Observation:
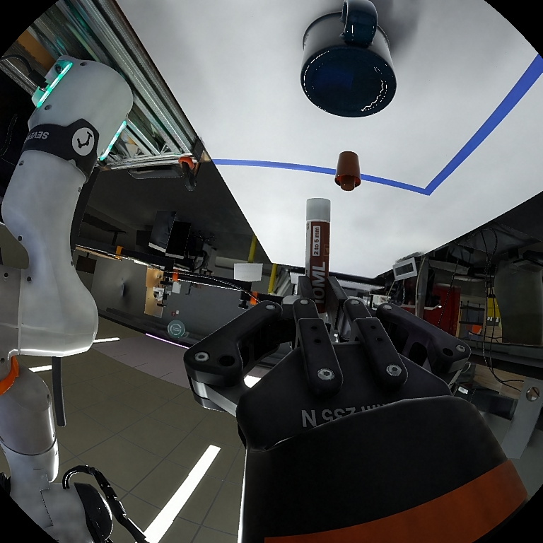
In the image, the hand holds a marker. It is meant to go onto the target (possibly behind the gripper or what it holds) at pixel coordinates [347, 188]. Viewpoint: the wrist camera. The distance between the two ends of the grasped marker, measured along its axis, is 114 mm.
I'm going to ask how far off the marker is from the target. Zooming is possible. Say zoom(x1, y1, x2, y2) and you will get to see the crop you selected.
zoom(270, 150, 380, 260)
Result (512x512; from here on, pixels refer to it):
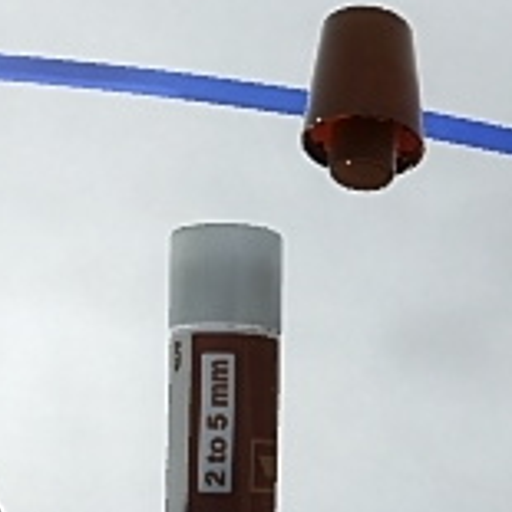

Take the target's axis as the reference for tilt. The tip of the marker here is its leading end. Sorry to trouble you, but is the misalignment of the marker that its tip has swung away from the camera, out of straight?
No

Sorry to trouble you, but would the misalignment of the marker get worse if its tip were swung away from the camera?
No

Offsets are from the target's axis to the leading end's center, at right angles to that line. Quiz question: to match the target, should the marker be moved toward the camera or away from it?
Toward it

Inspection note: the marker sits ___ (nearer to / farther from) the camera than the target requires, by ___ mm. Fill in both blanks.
Farther from, 11.3 mm

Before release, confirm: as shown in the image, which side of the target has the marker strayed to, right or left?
Left

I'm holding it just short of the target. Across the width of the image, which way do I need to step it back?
To the right.

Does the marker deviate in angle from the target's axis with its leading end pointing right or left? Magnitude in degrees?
5 degrees left

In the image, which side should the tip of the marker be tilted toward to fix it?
Right
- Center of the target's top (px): (361, 177)
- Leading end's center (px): (226, 235)
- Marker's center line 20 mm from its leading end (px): (224, 359)
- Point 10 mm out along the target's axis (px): (357, 235)
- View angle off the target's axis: 60 degrees
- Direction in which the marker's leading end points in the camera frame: [0.03, -1.00, -0.07]
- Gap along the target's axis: 6.8 mm
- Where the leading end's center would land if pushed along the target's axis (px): (230, 198)
